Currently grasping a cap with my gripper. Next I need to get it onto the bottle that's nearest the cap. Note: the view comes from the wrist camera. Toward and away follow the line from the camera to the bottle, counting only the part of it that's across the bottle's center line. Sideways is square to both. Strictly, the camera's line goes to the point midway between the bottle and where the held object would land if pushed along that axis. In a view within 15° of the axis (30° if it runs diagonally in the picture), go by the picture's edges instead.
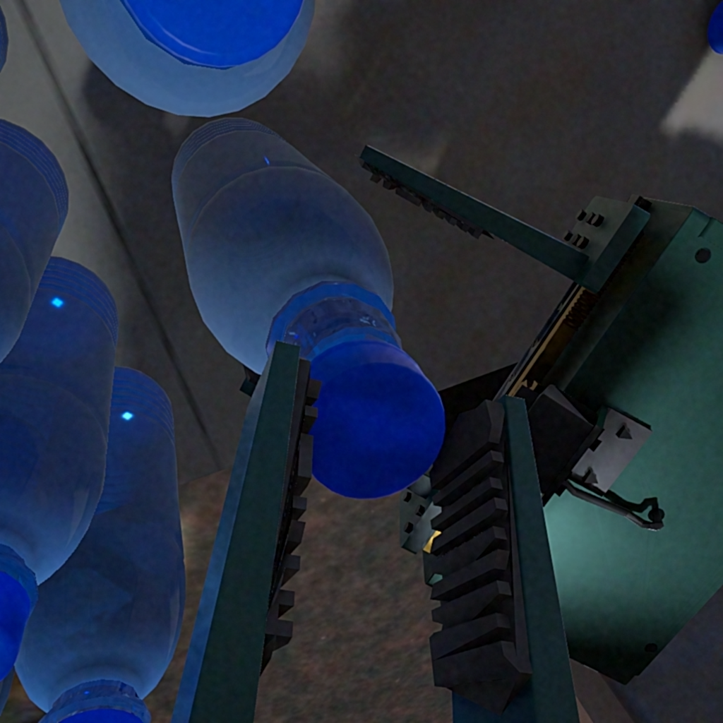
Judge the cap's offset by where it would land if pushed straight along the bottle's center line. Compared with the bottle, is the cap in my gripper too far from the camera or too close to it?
It's too far from the camera.
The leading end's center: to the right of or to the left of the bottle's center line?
Left
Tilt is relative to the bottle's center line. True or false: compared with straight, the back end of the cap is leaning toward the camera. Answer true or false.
true
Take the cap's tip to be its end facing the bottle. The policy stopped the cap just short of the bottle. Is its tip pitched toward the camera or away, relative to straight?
Its tip is pitched away from the camera.
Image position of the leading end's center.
[359, 406]
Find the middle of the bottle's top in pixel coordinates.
[353, 378]
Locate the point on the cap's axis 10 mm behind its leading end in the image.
[371, 428]
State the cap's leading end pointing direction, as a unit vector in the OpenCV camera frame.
[-0.24, -0.35, 0.91]
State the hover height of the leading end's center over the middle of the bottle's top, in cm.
0.69
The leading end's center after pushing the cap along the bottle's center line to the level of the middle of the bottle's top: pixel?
[349, 389]
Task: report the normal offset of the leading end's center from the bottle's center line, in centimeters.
0.28
